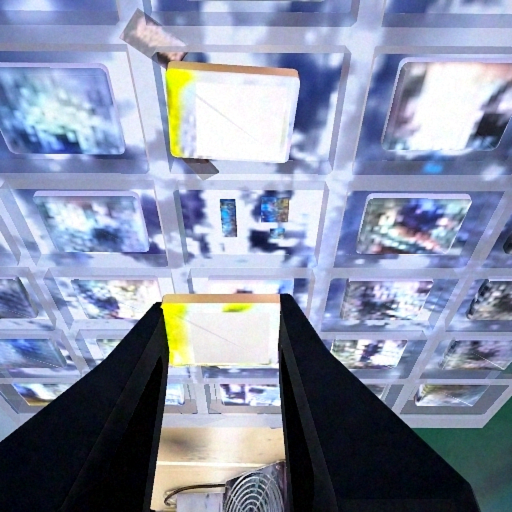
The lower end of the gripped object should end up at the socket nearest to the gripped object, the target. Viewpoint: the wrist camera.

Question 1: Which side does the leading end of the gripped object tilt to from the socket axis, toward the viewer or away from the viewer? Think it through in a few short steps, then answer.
If it were straight, the gripped object would be seen about 58° from end-on
It's seen about 48° from end-on
Its rear end leans 58 - 48 = 10° toward the viewer, so its leading end points away from the viewer
So: Away
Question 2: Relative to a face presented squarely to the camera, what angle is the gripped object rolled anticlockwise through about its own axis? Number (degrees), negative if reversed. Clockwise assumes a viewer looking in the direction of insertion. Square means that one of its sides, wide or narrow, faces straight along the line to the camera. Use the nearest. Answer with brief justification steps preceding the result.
Across its leading end, its midline runs from (167, 324) to (280, 324)
Square to the camera, that would run from (166, 322) to (279, 326)
So it's rolled about 4° anticlockwise
So: 4
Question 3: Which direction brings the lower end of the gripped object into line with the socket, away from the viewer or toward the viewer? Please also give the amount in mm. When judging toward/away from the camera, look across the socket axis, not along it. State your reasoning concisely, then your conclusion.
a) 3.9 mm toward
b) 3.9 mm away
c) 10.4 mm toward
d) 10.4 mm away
Leading end at (223, 324), socket at (251, 232)
Gap along the axis ≈ 32.7 mm
Pushed straight in, it lands at (227, 239)
Its miss has a component of 8.1 px away from the viewer
Scale that way ≈ 2.07 px/mm
Offset = 8.1 / 2.07 = 3.9 mm
So: a
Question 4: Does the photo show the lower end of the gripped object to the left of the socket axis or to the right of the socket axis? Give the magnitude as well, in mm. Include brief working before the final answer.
Leading end at (223, 324), socket at (251, 232)
Gap along the axis ≈ 32.7 mm
Pushed straight in, it lands at (227, 239)
Its miss has a component of 23.1 px to the left
Scale that way ≈ 3.07 px/mm
Offset = 23.1 / 3.07 = 7.5 mm
So: 7.5 mm left
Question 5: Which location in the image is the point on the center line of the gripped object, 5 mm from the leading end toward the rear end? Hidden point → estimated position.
(223, 337)
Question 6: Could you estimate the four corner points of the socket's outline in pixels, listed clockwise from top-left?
(172, 189), (329, 190), (317, 267), (184, 267)
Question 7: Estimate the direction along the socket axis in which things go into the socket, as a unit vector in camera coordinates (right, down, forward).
[0.00, -0.76, 0.64]
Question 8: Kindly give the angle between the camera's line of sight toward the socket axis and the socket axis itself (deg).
47
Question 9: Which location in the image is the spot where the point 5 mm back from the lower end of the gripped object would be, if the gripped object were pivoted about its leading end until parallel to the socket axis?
(223, 339)
